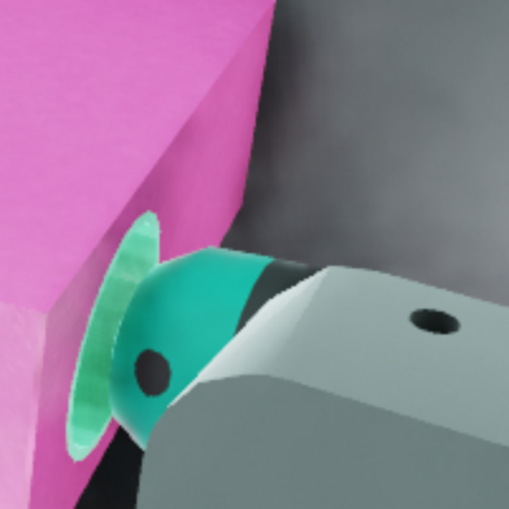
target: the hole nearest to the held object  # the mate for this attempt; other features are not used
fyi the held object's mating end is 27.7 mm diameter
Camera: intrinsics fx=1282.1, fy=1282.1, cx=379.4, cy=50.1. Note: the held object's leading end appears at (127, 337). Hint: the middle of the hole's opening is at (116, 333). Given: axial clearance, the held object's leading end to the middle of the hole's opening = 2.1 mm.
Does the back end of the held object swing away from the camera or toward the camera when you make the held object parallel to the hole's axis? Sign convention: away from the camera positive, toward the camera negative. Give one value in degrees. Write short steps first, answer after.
If it were straight, the held object would be seen about 78° from end-on
It's seen about 72° from end-on
Its back end leans 78 - 72 = 6° toward the camera, so its leading end points away from the camera
Answer: 6
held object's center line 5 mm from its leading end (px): (164, 347)
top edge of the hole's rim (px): (150, 223)
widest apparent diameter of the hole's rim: 234 px
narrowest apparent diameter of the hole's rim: 51 px
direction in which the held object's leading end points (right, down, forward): [-0.97, -0.19, 0.18]
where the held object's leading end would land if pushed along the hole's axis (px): (112, 333)
